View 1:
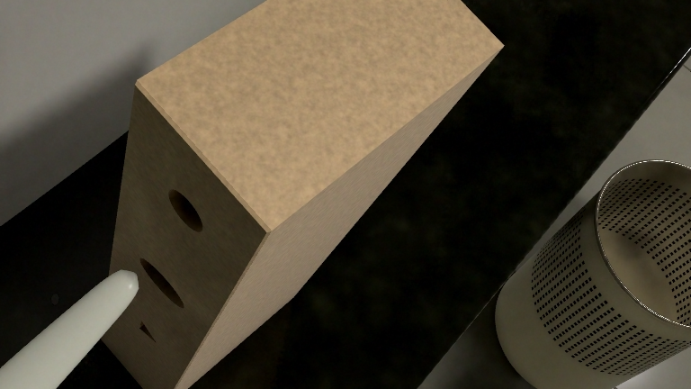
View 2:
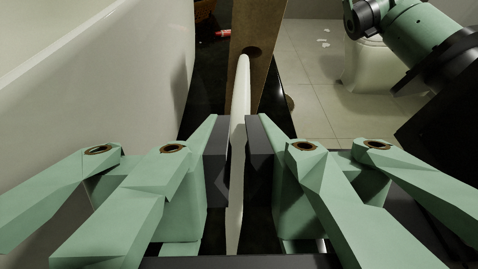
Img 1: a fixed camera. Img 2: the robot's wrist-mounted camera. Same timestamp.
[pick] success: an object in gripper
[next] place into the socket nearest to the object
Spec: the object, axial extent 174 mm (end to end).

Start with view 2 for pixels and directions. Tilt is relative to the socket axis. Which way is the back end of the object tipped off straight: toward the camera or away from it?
The back end is tipped away from the camera.
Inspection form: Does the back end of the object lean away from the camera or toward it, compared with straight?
The back end leans 28° away from the camera.
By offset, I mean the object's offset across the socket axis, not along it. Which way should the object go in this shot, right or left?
It should go right.
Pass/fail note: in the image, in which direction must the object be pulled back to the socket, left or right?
Right
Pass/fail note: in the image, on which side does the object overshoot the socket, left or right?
Left
